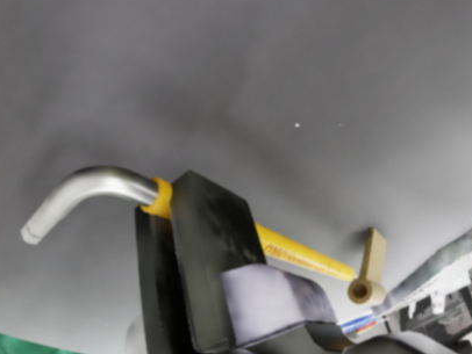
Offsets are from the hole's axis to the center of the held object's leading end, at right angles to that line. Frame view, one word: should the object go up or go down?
down

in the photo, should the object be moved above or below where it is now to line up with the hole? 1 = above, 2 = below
2

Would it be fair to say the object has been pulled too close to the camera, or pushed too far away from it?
pushed

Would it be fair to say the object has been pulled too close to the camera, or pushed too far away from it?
pushed
